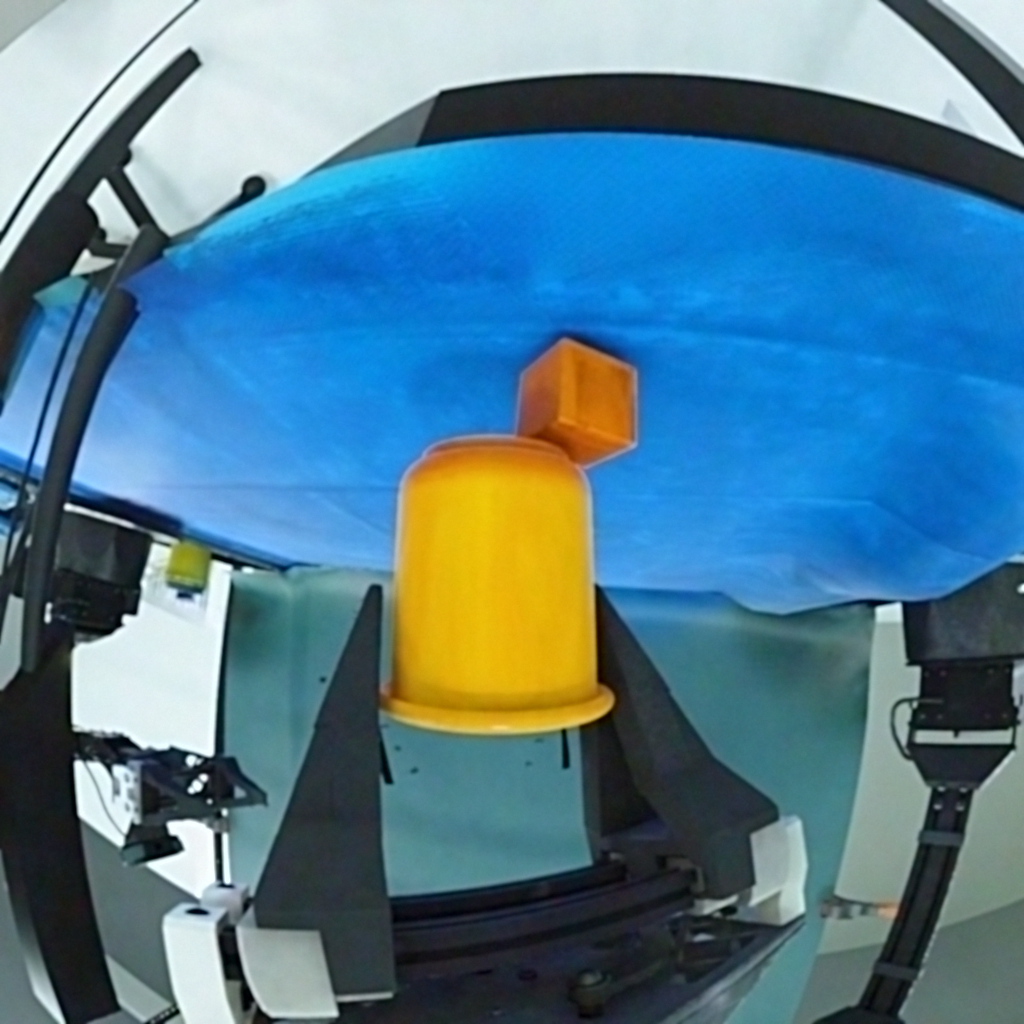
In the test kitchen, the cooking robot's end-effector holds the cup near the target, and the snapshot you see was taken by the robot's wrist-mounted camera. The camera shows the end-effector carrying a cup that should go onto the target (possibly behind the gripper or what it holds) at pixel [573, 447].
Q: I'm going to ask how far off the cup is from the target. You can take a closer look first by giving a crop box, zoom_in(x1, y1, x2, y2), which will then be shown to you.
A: zoom_in(340, 220, 800, 680)
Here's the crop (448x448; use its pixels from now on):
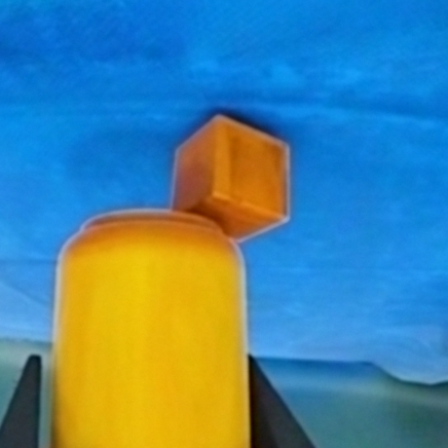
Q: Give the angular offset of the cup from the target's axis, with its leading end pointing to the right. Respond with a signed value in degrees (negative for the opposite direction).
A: -5
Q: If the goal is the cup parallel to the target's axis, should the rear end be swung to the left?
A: Yes
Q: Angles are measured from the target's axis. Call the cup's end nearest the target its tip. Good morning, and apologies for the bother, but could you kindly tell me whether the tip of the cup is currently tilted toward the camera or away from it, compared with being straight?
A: Toward
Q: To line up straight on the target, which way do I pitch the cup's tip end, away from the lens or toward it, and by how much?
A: Away from the lens, 5°
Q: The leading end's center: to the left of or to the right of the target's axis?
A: Left
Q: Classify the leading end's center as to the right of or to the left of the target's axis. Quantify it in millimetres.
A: Left, 21 mm
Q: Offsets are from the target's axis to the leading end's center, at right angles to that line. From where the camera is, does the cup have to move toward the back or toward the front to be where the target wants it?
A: back
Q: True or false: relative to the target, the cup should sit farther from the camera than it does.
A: True
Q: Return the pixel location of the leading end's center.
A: x=151, y=232
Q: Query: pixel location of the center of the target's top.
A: x=227, y=221
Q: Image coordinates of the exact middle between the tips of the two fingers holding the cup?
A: x=142, y=379
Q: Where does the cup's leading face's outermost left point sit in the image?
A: x=82, y=232
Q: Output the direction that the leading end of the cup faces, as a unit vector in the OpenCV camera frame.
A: [0.01, -0.98, 0.17]
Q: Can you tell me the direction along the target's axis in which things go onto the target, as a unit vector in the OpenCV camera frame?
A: [0.09, -0.96, 0.25]
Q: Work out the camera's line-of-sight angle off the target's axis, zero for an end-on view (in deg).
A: 68°
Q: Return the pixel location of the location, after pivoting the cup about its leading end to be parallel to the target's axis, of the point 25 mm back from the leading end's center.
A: x=141, y=322
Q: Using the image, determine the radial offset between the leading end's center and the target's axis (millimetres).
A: 21 mm
